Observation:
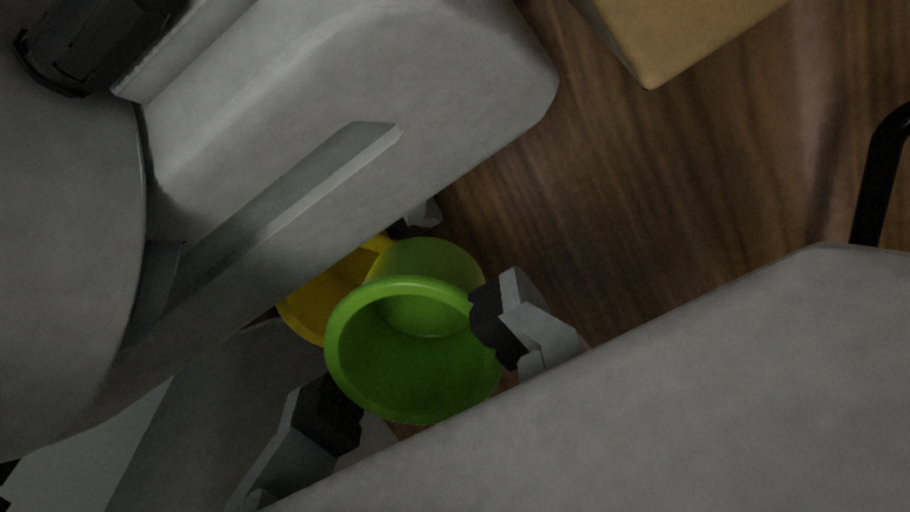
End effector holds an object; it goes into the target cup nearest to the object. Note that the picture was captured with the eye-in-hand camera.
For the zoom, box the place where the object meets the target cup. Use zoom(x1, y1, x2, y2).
zoom(180, 42, 650, 512)
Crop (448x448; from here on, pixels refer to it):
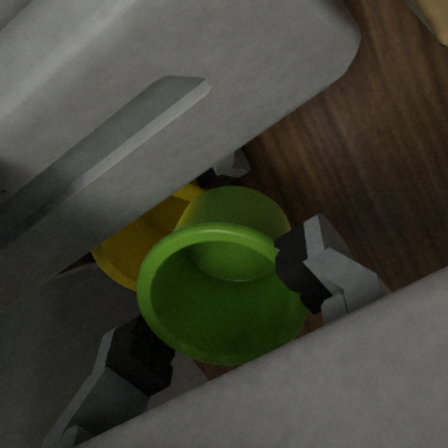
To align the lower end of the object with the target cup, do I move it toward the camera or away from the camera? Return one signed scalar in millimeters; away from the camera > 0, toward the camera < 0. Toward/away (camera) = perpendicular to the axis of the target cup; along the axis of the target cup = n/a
+12.4
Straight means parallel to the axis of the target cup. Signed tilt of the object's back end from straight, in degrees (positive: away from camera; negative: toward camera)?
-6°
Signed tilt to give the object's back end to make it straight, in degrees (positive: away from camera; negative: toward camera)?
+6°
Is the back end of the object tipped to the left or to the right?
left
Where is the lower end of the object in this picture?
(235, 235)
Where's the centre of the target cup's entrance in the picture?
(162, 245)
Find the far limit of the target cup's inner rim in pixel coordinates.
(158, 289)
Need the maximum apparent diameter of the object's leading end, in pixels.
113 px
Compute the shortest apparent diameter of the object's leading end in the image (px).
96 px
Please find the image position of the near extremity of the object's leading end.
(244, 186)
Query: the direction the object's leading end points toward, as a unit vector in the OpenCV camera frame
[0.07, -0.47, 0.88]
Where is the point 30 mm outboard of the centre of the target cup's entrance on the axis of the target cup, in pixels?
(149, 305)
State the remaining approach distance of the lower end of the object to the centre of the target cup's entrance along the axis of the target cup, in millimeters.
4.3 mm
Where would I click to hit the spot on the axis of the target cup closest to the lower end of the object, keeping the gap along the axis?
(160, 252)
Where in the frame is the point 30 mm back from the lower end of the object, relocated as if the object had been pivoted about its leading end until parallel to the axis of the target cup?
(231, 297)
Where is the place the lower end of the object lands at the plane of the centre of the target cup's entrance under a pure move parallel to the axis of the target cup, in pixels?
(235, 228)
